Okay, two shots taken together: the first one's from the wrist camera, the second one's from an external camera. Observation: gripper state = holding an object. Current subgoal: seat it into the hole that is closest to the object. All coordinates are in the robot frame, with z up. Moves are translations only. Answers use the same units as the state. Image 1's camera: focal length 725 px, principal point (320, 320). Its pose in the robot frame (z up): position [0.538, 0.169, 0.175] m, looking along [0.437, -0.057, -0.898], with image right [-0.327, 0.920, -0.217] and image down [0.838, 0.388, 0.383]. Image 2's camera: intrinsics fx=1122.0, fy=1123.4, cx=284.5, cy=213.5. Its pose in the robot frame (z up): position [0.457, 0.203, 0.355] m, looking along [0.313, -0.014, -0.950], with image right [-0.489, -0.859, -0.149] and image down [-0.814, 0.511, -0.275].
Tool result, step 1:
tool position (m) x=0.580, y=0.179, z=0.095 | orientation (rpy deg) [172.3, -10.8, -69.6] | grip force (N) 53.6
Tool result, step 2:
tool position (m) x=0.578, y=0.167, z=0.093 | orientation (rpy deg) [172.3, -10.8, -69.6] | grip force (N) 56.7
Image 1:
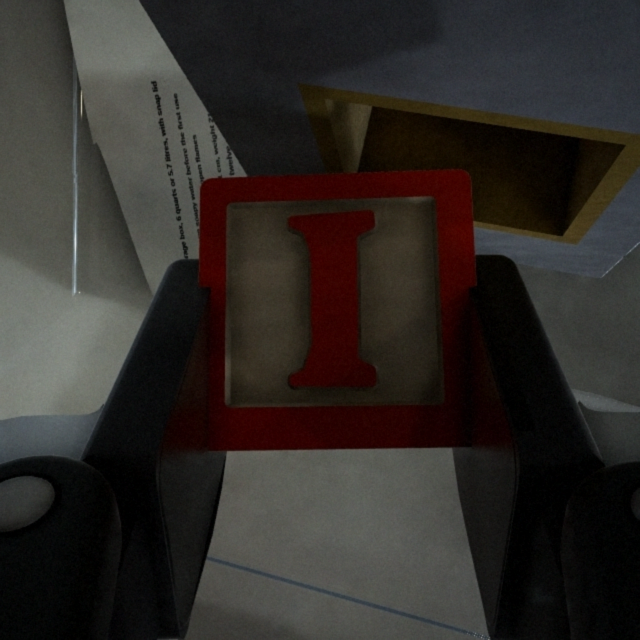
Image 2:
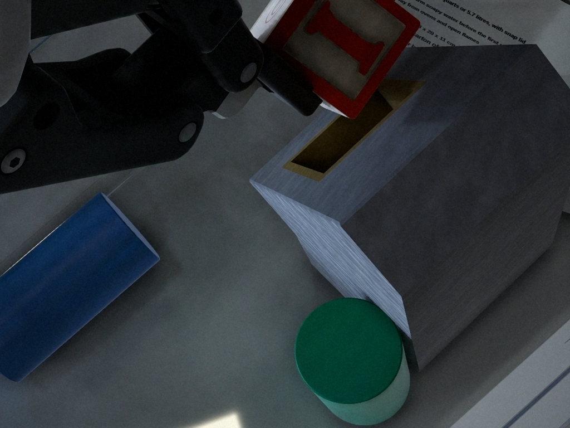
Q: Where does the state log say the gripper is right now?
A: x=0.578, y=0.167, z=0.093

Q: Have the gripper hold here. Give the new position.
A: x=0.578, y=0.167, z=0.093

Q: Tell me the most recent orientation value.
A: [172.3, -10.8, -69.6]

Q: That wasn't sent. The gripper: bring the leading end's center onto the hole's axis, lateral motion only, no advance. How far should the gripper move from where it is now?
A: x=-0.004, y=0.014, z=0.001

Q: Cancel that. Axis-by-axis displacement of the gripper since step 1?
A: x=-0.002, y=-0.012, z=-0.002
